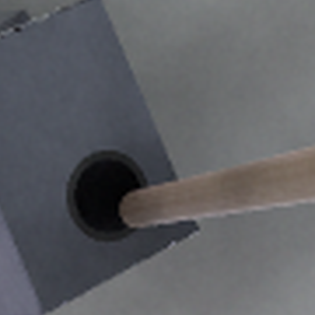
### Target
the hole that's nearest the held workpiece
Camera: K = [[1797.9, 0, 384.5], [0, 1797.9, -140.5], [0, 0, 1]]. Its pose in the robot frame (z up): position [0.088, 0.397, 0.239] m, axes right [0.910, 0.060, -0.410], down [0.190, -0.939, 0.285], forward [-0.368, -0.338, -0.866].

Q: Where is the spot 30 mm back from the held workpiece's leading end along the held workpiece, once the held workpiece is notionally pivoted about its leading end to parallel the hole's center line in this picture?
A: [244, 189]
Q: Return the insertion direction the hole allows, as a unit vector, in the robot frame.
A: [-0.75, -0.53, -0.40]
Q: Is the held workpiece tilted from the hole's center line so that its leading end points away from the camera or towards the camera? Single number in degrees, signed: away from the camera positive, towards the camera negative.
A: 0
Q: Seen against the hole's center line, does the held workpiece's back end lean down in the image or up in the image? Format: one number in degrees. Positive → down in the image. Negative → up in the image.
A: 0
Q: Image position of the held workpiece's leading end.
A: [134, 209]
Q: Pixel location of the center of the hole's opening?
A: [108, 195]
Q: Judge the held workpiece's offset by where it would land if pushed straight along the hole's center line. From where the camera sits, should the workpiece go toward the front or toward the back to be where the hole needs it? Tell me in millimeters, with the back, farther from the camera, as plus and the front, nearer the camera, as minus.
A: -2 mm
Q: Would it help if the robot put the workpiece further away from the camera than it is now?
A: No
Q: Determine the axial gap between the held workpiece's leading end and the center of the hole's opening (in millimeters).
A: 3 mm
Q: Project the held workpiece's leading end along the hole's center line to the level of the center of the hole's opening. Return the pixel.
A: [123, 211]
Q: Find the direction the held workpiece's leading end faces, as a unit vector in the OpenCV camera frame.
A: [-0.55, 0.24, 0.80]
